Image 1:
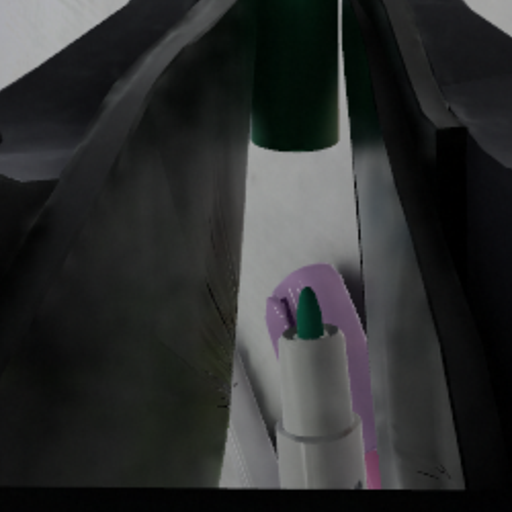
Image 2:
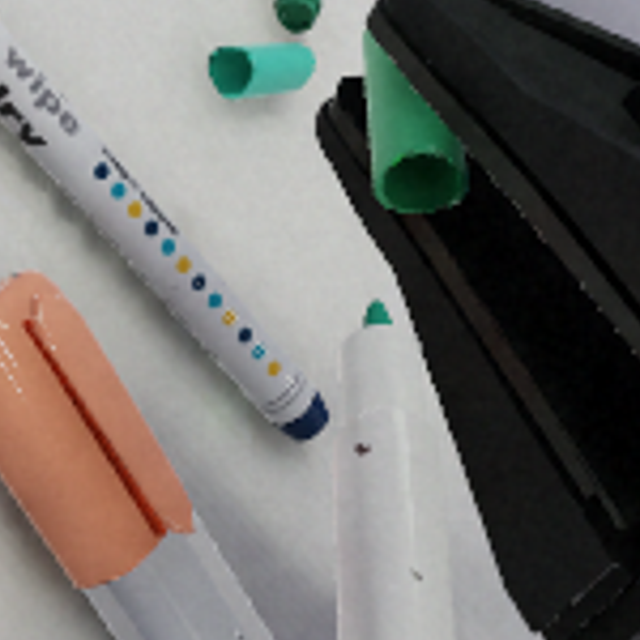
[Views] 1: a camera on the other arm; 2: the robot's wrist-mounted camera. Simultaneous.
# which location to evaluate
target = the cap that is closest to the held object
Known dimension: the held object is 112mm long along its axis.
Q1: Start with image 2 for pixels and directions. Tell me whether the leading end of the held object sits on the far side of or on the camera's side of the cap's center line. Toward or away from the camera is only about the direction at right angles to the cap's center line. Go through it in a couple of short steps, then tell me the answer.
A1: Image 2: leading end at (376, 300), cap at (421, 183)
Image 1: leading end at (306, 286), cap at (295, 144)
Let g be the gap along the axis, d the offset away from image 2's camera, and s the offset to the right in image 2
s ≈ -6.9 mm
In image 2 it looks 13.0 mm out along the axis: 0.7 g + 0.71 d + 0.02 s = 13.0
In image 1 it looks 19.3 mm out along the axis: 0.99 g + 0.08 d + 0.15 s = 19.3
Solving: g = 20.7 mm, d = -1.9 mm
Final answer: Camera's side
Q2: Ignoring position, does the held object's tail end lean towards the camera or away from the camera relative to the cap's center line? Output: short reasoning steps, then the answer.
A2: If it were straight, the held object would be seen about 49° from end-on
It's seen about 55° from end-on
Its tail end leans 55 - 49 = 6° away from the camera, so its leading end points towards the camera
Final answer: Away
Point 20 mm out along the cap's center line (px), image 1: (294, 296)
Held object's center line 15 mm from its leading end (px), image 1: (316, 399)
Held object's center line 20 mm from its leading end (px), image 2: (385, 450)
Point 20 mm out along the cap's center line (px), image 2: (434, 302)
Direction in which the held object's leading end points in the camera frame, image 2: [0.00, -0.84, 0.54]
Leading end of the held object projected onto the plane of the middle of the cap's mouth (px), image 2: (366, 176)
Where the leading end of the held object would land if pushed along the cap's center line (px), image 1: (306, 135)
